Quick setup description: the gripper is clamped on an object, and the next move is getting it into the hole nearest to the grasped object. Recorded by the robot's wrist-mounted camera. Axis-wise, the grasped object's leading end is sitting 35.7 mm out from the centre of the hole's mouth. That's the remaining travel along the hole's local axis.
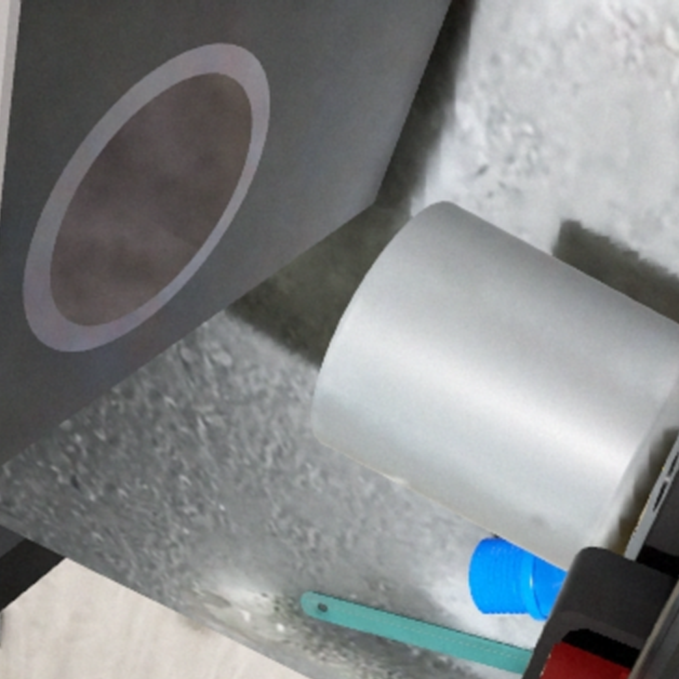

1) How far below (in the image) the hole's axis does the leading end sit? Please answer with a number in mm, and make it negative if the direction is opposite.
-2.8

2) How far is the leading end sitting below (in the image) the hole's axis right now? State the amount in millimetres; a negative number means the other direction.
-2.8
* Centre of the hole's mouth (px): (160, 203)

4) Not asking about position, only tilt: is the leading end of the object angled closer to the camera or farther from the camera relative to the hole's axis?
Farther

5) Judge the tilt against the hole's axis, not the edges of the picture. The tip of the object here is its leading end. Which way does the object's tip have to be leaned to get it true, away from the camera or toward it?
Toward
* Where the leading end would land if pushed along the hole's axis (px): (176, 191)
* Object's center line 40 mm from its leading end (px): (622, 447)

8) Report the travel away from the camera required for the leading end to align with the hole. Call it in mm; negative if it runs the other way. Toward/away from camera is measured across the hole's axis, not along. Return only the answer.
-2.0

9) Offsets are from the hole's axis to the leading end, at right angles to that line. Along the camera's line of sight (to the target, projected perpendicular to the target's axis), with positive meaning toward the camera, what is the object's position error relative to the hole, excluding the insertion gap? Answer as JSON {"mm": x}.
{"mm": -2.0}
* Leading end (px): (388, 323)
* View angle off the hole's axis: 66 degrees

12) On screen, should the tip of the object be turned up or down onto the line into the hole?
up
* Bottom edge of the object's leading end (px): (322, 443)
